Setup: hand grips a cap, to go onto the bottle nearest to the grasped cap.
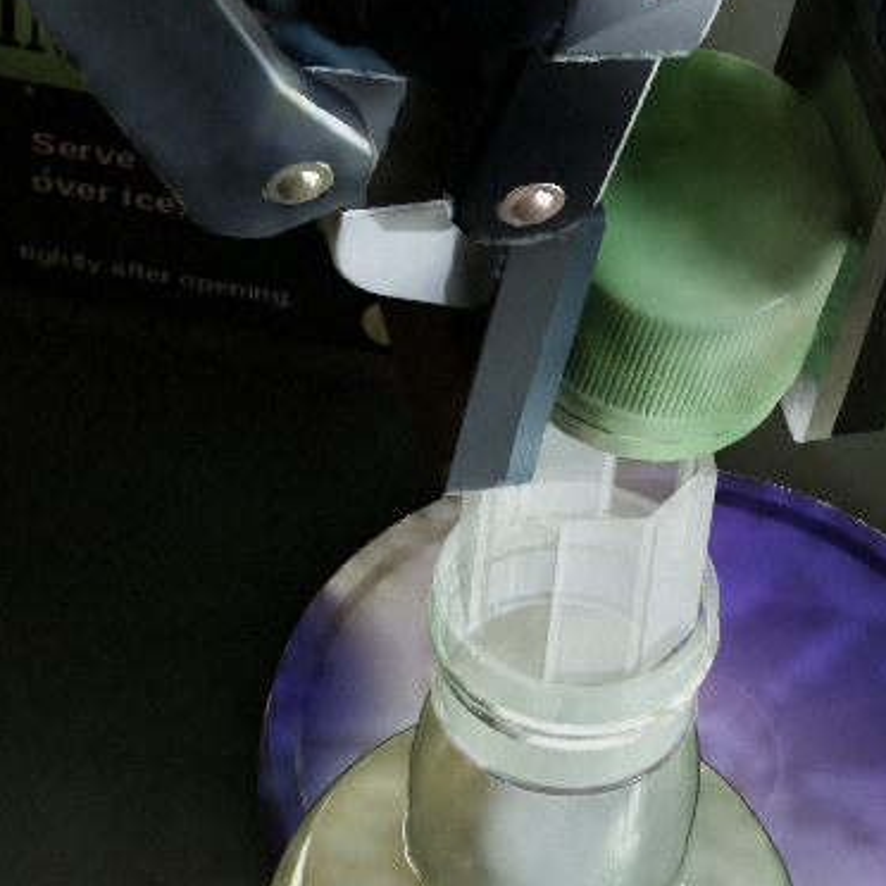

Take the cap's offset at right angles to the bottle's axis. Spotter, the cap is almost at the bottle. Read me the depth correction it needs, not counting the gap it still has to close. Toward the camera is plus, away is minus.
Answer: +2 mm
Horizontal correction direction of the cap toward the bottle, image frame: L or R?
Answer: L
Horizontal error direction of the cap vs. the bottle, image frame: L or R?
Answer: R
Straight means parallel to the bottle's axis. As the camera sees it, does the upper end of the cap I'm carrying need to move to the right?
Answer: No
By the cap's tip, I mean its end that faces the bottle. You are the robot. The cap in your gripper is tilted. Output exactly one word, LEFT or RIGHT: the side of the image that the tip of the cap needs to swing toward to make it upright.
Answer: RIGHT
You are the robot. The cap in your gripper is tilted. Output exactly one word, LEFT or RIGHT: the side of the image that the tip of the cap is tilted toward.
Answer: LEFT
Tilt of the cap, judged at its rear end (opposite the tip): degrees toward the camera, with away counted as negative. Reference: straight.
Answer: 13°
